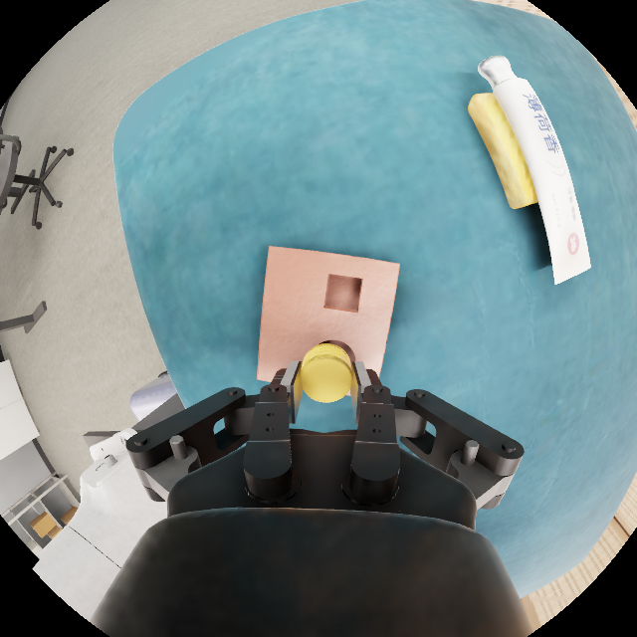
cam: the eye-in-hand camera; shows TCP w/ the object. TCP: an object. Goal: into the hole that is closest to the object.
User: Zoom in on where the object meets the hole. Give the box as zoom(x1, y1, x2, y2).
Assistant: zoom(270, 320, 370, 420)
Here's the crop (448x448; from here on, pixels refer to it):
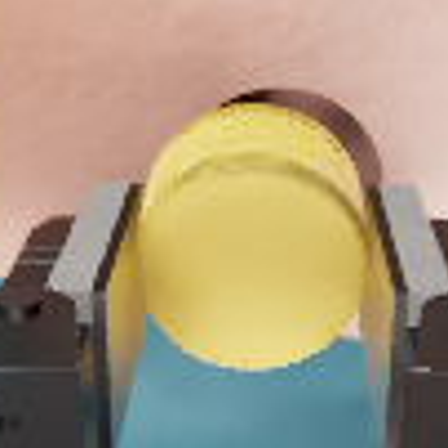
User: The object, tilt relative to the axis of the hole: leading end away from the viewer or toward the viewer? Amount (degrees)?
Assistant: toward, 1.0 degrees
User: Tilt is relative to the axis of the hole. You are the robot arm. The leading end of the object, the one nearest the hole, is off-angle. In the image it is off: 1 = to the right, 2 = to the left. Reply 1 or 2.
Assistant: 2
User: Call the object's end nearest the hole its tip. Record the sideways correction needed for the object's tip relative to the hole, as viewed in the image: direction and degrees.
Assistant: Right, 4.2°
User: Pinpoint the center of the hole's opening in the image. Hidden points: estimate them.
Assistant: (280, 188)
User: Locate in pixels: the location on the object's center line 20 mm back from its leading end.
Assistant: (252, 270)
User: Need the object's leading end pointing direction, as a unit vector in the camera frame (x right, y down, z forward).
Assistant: [0.04, -0.21, 0.98]
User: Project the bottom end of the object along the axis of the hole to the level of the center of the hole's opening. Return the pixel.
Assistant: (261, 174)
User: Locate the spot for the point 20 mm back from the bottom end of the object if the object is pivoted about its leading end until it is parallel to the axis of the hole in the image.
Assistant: (241, 265)
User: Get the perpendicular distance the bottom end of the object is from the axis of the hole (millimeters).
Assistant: 4 mm
